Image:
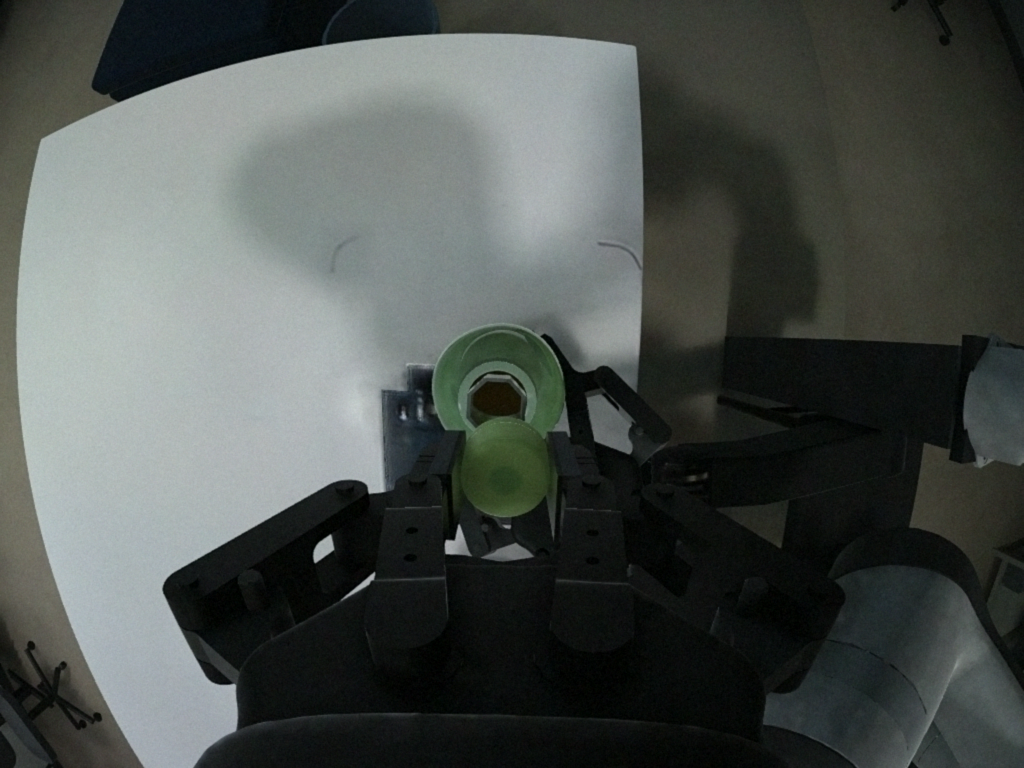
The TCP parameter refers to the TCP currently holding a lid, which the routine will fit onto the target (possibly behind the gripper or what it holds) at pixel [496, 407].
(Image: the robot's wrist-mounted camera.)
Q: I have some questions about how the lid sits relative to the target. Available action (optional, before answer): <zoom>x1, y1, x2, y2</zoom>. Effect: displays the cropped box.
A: <zoom>370, 320, 610, 560</zoom>
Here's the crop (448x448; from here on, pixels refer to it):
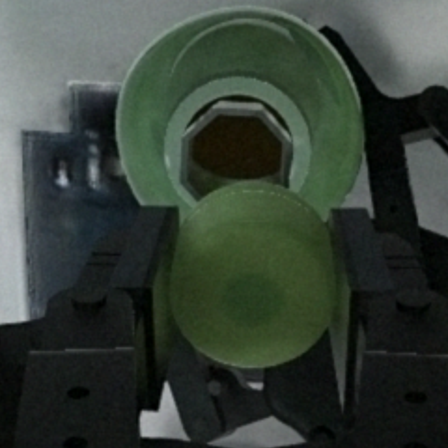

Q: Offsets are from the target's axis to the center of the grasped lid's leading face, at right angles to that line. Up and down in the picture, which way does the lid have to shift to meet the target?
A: Up

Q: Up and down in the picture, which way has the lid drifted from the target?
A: Down

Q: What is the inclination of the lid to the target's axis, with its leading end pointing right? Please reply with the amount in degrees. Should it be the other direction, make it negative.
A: +1

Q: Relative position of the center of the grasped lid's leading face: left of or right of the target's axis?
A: Right

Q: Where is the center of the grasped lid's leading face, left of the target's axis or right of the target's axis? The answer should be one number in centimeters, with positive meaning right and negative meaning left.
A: +0.4

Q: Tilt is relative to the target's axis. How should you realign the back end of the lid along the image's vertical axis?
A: Tilt it up
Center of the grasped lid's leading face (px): [253, 254]
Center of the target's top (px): [235, 163]
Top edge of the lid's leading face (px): [253, 181]
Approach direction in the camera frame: [-0.02, -0.10, 0.99]
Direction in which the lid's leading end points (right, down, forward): [0.00, -0.28, 0.96]

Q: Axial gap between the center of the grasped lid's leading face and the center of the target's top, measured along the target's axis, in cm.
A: Can't tell exactly when looking along the axis: about 1.3 to 3.1 cm. A side view would help.
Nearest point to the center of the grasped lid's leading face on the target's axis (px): [234, 176]
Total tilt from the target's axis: 10°
